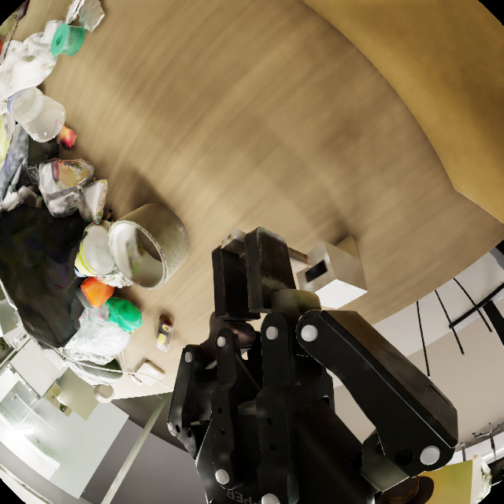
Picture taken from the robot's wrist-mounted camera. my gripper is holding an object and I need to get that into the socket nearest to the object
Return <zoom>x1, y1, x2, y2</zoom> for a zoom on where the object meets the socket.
<zoom>230, 200, 370, 340</zoom>
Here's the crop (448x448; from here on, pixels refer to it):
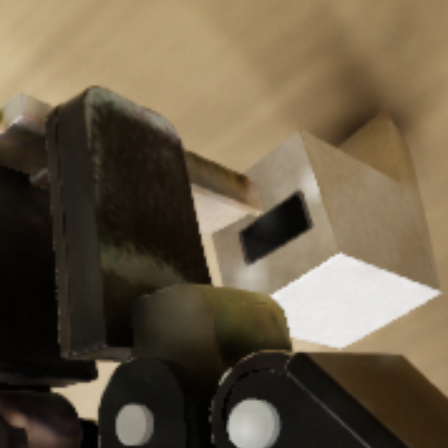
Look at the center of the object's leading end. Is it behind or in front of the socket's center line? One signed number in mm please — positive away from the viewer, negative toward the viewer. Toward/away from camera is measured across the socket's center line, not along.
0.1
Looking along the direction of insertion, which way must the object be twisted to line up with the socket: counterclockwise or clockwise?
counterclockwise
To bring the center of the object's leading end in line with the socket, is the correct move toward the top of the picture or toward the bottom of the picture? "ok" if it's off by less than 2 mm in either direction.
ok
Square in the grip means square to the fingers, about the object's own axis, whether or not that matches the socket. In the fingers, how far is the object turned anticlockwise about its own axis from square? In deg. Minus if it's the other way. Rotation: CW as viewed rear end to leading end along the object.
1
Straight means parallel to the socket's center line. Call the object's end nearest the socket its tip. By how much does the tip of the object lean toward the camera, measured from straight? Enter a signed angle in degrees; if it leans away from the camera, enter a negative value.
-7°
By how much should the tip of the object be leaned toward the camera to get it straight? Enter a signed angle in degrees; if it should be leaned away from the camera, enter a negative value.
7°
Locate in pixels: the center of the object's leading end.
(228, 212)
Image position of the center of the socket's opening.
(274, 230)
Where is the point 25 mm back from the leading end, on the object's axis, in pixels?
(136, 177)
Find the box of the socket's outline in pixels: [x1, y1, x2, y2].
[242, 194, 308, 260]
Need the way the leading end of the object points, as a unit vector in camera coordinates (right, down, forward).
[0.75, 0.27, 0.60]
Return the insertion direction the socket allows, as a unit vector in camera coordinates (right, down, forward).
[0.81, 0.30, 0.50]
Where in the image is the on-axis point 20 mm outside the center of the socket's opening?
(203, 203)
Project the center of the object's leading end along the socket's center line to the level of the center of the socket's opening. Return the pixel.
(274, 229)
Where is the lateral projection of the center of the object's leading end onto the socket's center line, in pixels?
(228, 212)
